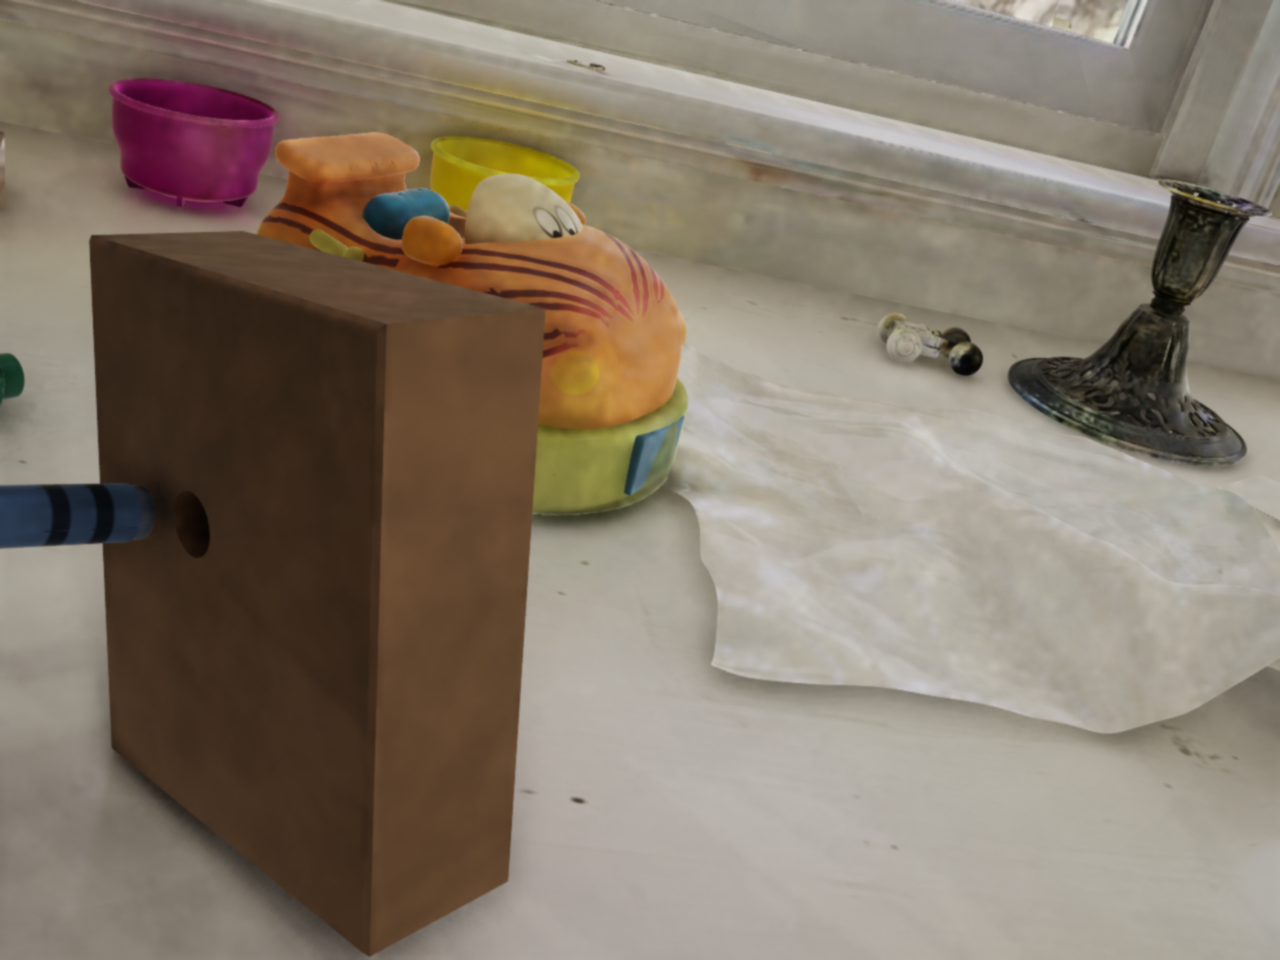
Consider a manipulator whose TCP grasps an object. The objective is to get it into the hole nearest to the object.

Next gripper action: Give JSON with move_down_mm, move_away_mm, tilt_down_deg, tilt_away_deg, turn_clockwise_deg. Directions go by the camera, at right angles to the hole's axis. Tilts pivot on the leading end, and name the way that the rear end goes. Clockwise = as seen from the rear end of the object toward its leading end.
{"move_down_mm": 3.0, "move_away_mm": -7.1, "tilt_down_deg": 9, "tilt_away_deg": 5, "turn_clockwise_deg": 0}
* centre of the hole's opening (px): [191, 524]
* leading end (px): [142, 512]
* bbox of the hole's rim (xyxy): [174, 490, 209, 558]
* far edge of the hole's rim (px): [175, 527]
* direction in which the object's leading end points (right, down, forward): [0.62, -0.01, 0.78]
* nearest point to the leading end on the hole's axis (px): [171, 528]
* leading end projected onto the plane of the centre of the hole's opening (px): [162, 508]
